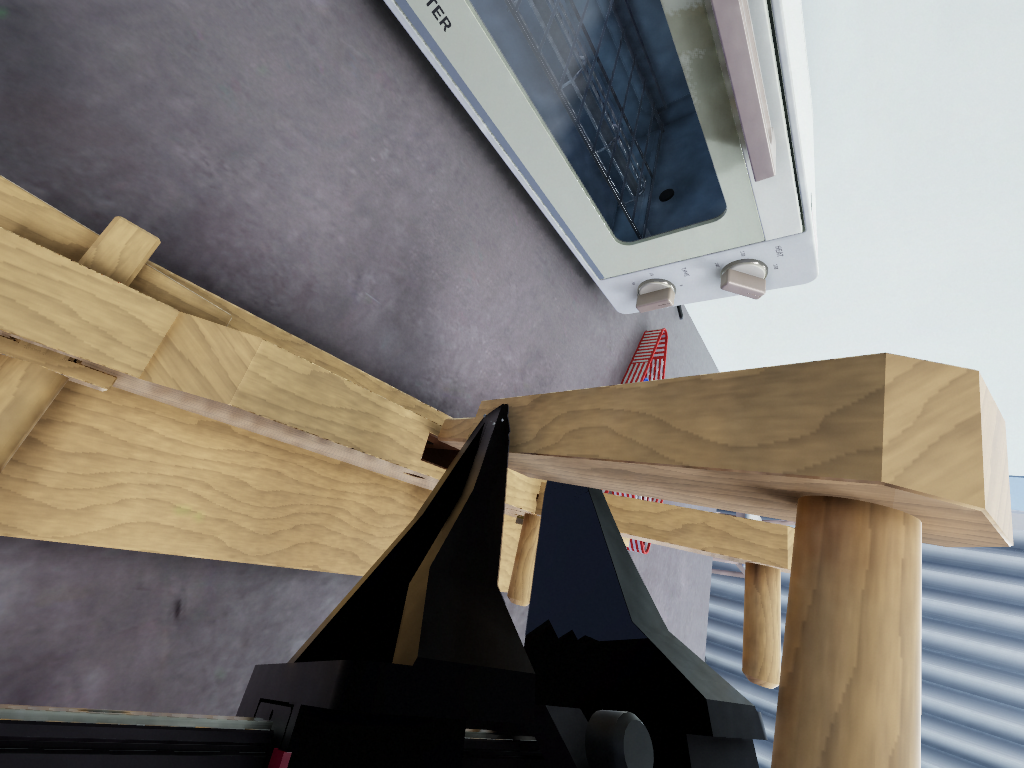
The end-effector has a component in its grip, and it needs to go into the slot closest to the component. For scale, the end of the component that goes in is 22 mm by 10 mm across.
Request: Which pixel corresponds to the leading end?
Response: [461, 438]
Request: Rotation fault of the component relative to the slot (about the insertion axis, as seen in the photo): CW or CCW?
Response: CW
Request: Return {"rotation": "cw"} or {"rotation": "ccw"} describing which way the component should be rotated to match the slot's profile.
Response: {"rotation": "ccw"}
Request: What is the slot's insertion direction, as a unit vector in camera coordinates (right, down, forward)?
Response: [-0.77, 0.05, 0.64]
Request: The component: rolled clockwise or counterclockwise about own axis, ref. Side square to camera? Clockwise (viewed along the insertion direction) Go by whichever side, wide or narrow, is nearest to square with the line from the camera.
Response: Clockwise
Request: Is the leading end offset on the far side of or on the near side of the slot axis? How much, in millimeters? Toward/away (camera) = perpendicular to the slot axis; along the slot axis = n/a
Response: Far side, 3.2 mm
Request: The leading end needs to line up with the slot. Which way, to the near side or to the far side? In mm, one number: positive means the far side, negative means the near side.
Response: -3.2
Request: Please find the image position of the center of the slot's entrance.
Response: [445, 454]
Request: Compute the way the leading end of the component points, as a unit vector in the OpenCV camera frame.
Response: [-0.55, 0.09, 0.83]
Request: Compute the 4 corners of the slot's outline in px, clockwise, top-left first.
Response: [430, 433], [467, 450], [460, 474], [421, 459]
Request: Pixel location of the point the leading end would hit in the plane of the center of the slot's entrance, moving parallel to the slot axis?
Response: [452, 437]
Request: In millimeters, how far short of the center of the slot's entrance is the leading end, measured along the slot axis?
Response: 5.8 mm
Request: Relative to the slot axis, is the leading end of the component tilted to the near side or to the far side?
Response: Far side
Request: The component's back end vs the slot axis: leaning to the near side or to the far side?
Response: Near side
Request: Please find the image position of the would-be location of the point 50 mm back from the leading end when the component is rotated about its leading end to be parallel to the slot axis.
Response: [557, 443]
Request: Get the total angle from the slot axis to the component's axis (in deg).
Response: 17°
